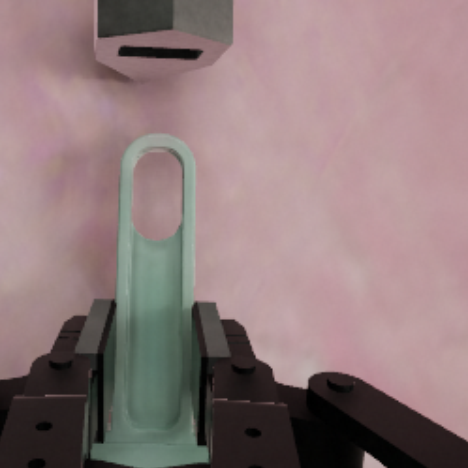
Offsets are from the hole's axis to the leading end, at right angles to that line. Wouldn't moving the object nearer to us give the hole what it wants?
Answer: Yes

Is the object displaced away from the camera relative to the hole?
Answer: Yes

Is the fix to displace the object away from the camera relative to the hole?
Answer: No

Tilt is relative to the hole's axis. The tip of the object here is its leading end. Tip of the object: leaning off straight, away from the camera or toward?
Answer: Away

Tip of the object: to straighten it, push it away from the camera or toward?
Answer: Toward
